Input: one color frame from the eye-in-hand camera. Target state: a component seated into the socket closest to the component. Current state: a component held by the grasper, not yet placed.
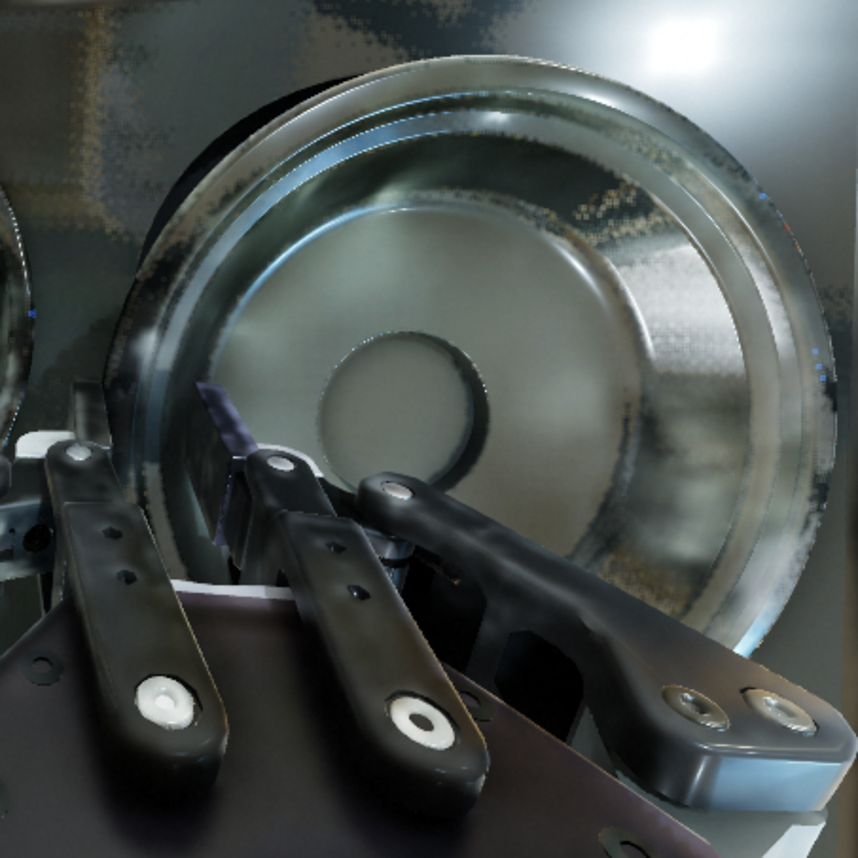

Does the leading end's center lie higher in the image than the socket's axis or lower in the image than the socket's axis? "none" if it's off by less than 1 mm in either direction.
lower
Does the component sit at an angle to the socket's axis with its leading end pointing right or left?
left
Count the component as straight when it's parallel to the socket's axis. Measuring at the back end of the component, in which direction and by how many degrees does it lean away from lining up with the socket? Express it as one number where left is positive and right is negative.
-19.8°
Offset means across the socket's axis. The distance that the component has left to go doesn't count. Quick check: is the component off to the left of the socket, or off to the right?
It's off to the left.
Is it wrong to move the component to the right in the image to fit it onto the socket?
No
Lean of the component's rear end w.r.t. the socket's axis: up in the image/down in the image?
down
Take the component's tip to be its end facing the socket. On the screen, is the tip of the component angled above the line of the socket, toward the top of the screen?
Yes
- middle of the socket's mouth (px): (379, 313)
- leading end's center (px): (394, 415)
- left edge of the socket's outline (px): (131, 318)
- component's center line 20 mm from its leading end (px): (436, 435)
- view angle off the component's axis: 33.0 deg
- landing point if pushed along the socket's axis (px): (377, 408)
